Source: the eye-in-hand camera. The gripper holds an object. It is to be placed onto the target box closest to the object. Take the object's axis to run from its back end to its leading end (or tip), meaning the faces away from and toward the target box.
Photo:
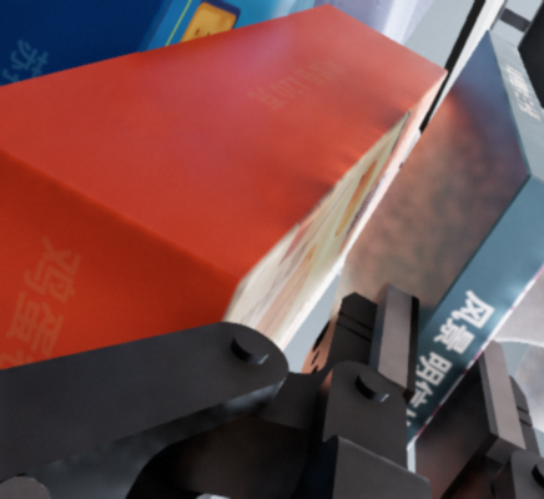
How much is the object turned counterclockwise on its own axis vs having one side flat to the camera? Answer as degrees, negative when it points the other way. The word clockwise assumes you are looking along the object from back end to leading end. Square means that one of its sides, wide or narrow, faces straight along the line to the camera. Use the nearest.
21.5
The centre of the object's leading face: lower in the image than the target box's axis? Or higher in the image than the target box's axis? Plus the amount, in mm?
Higher, 15 mm
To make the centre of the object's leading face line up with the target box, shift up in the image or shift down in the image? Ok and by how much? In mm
Down, 15 mm
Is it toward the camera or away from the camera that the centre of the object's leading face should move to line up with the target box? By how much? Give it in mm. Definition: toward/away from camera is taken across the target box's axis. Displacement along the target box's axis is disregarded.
Hard to tell from this view: probably between 18 mm away and 37 mm away. A closer look or another angle would help.
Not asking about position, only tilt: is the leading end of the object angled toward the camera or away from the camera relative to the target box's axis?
Toward
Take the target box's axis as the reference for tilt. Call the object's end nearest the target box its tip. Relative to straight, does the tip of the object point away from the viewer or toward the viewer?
toward
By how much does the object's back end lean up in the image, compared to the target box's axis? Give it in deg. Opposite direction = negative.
-0.3
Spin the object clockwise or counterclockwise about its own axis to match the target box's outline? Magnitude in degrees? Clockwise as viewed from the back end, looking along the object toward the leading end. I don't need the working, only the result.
Counterclockwise, 1.0 degrees
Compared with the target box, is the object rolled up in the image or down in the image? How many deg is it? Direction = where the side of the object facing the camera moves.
Up, 1.0 degrees
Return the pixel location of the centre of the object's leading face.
[400, 231]
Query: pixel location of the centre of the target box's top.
[330, 253]
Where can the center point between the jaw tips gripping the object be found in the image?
[416, 366]
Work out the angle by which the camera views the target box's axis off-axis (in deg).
85.5 degrees
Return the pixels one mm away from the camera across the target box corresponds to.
0.3
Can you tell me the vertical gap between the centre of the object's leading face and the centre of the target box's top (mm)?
16 mm
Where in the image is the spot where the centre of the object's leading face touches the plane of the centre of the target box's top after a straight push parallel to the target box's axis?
[348, 202]
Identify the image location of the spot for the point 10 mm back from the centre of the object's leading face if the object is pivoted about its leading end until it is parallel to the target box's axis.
[433, 249]
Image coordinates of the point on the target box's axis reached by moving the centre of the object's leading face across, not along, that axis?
[376, 278]
